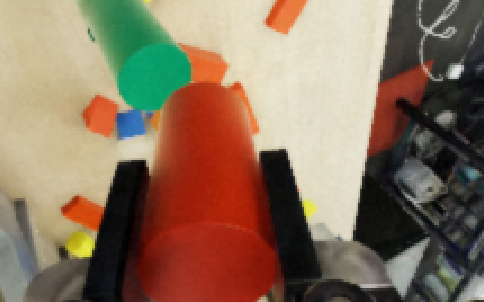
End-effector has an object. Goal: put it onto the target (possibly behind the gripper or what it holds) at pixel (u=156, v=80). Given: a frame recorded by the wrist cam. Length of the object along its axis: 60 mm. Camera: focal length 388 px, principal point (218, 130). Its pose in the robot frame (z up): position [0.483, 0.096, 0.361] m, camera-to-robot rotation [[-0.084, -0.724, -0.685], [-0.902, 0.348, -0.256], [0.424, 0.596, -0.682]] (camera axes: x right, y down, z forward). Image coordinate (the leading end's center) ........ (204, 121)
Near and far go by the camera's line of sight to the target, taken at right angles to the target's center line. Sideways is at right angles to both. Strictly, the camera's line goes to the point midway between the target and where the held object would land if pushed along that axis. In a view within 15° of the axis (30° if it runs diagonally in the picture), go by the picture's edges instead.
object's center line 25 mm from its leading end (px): (205, 168)
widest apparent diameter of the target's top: 78 px
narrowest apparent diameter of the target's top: 64 px
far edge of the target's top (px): (173, 105)
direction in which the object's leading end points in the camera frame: [-0.04, -0.55, 0.84]
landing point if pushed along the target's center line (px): (173, 76)
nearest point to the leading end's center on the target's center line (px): (185, 126)
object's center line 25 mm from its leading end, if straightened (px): (238, 171)
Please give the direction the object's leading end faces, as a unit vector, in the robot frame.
[-0.18, -0.36, -0.91]
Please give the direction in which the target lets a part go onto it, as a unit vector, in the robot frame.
[0.00, 0.00, -1.00]
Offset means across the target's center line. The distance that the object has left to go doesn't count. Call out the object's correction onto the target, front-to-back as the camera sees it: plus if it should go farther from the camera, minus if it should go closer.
-2.8 mm
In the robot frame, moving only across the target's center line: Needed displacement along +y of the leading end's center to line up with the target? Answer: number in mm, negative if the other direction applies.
+6.6
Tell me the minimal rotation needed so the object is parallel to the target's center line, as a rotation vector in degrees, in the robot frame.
[22, -10, 0]
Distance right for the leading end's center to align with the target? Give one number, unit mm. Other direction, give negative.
-6.0
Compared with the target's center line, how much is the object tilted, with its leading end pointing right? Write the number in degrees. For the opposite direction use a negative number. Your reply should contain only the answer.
+17
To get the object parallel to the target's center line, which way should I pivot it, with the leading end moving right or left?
left
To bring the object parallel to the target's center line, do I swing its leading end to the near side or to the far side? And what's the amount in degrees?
near side, 17 degrees
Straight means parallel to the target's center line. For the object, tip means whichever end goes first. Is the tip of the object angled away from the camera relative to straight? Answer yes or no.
yes
